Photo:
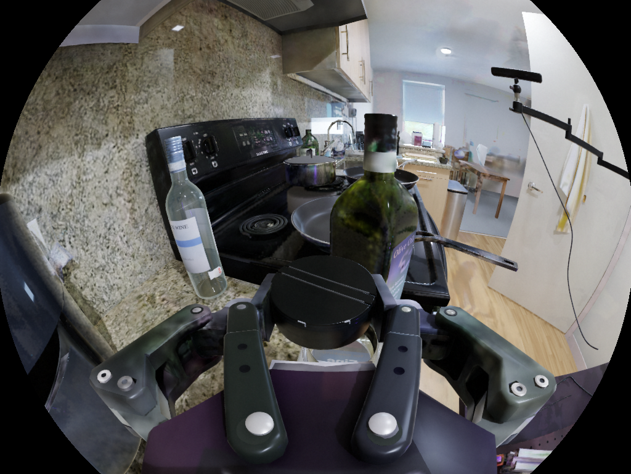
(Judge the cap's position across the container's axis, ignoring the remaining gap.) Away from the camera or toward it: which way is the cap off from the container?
toward
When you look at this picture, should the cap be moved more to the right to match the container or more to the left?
right
